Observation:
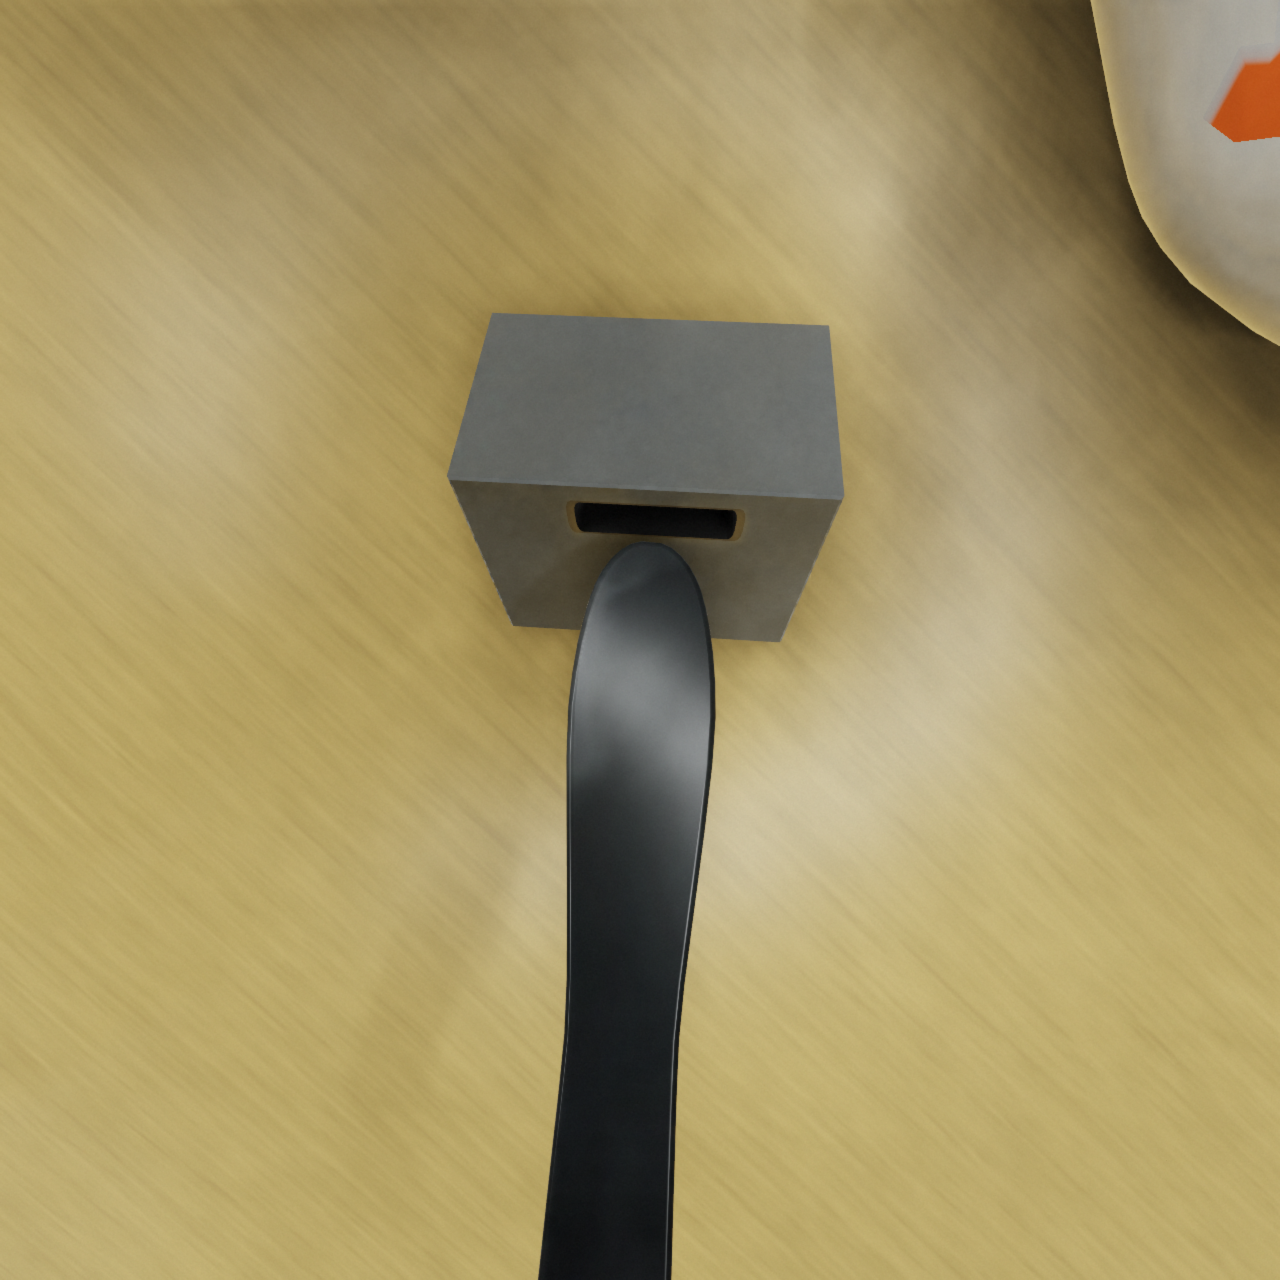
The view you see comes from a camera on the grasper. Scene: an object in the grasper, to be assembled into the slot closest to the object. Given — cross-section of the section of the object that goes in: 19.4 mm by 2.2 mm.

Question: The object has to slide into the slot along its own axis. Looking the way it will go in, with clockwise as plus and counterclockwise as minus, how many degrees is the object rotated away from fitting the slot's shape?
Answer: +7°
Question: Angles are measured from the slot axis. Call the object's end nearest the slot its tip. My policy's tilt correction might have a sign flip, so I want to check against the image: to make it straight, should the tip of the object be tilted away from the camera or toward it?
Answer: The tip should be tilted away from the camera.
